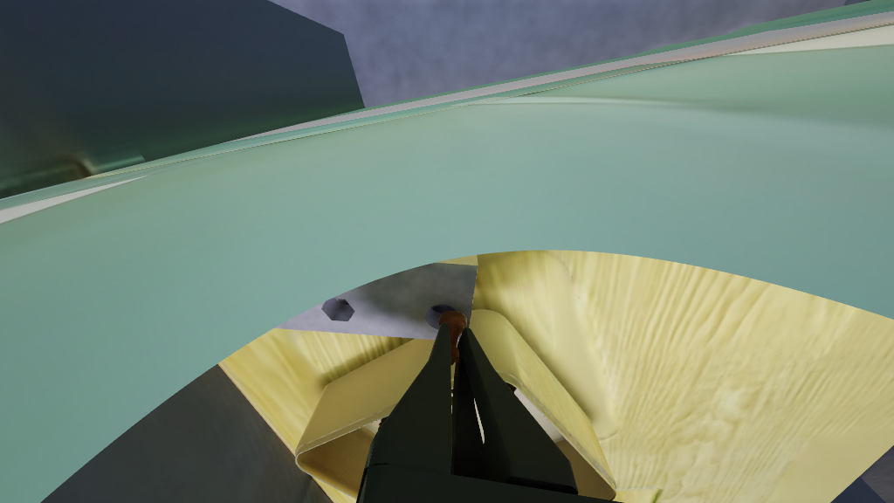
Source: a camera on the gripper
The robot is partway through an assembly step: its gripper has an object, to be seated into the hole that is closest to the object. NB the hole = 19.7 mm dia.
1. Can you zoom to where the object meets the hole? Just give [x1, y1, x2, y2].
[400, 280, 510, 390]
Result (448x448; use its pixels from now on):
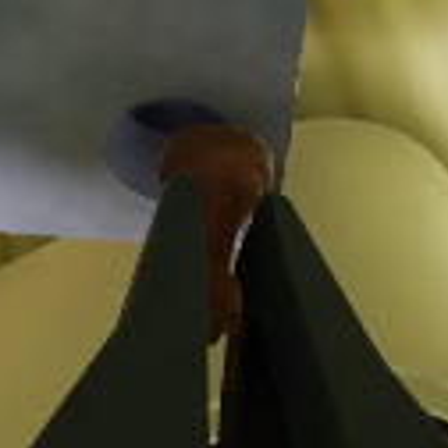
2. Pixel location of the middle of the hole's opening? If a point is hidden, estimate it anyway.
(173, 152)
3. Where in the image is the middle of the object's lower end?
(216, 157)
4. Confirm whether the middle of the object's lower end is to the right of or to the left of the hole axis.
right
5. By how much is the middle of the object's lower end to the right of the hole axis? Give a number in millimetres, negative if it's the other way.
+6.1
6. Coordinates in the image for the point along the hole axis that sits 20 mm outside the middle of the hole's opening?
(165, 261)
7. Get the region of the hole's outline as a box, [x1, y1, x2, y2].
[104, 98, 241, 202]
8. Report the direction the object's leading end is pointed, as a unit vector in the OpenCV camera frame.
[0.09, -0.67, 0.74]
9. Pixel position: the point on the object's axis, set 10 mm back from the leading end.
(211, 221)
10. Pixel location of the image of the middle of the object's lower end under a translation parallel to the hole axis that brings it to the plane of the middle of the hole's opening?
(217, 132)
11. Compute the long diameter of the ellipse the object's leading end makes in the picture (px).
113
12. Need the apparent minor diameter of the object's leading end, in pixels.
66
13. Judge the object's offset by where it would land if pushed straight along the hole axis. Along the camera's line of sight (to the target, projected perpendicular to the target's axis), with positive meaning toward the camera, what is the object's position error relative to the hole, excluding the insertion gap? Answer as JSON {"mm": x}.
{"mm": 4.0}
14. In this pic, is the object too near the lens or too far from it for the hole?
Too near
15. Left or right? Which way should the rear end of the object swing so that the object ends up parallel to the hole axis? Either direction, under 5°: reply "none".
none
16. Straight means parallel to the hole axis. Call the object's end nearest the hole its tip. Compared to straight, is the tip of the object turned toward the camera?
Yes
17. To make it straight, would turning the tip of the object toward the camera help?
No
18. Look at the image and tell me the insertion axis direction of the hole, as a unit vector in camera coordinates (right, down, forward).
[0.03, -0.50, 0.87]
